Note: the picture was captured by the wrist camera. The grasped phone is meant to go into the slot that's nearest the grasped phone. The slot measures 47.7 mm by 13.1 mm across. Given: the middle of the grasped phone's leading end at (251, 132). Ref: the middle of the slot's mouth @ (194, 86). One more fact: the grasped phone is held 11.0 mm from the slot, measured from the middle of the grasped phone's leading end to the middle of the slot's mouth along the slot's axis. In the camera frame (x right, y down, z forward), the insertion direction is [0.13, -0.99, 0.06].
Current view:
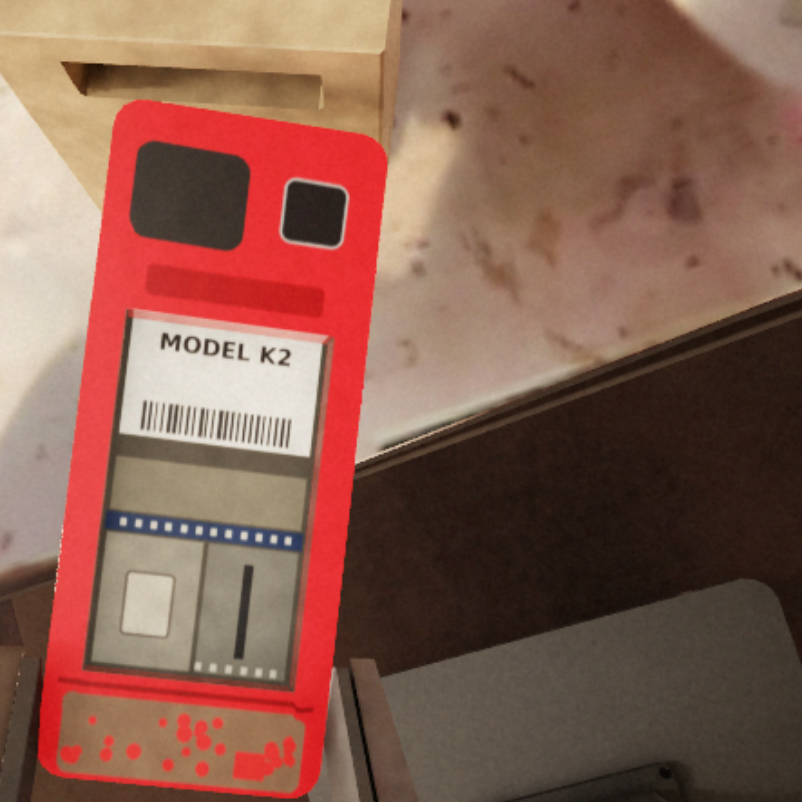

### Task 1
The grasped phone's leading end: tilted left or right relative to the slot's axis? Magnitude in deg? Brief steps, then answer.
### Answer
Leading end at (251, 132)
50 mm back along its center line: (218, 413)
If it were straight, that would be at (215, 412)
The difference has a component of 3.2 px right
At about 5.78 px/mm, that's 3.2 / 5.78 = 0.6 mm
Its back end leans asin(0.6 / 50) = 1° that way, so its leading end points left
So: 1° left
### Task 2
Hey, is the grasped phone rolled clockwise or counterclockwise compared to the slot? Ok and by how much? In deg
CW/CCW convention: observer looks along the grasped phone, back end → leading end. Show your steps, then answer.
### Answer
Across its leading end, its midline runs from (125, 112) to (373, 151)
Matched to the slot, that would run from (129, 125) to (377, 138)
So it's rolled about 14° clockwise
So: 14° clockwise
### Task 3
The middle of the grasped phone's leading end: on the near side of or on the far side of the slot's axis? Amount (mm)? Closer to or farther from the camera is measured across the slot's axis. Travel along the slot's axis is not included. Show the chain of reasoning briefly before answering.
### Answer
Leading end at (251, 132), slot at (194, 86)
Gap along the axis ≈ 11.0 mm
Pushed straight in, it lands at (259, 71)
Its miss has a component of 24.3 px to the near side
Scale that way ≈ 2.68 px/mm
Offset = 24.3 / 2.68 = 9.1 mm
So: 9.1 mm to the near side
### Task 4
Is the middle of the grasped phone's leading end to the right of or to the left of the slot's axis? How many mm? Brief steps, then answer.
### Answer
Leading end at (251, 132), slot at (194, 86)
Gap along the axis ≈ 11.0 mm
Pushed straight in, it lands at (259, 71)
Its miss has a component of 62.3 px right
Scale that way ≈ 5.56 px/mm
Offset = 62.3 / 5.56 = 11.2 mm
So: 11.2 mm right
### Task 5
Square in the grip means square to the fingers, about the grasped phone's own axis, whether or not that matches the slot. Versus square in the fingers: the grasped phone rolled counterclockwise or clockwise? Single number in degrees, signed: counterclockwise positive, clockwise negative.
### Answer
-1
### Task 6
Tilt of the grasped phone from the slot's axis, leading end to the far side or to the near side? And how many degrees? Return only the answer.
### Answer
1° to the near side
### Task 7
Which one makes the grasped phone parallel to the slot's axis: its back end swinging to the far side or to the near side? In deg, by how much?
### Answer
1° to the near side
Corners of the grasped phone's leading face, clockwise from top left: (125, 96), (382, 137), (365, 164), (126, 127)
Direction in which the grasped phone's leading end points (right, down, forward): [0.12, -0.99, 0.05]
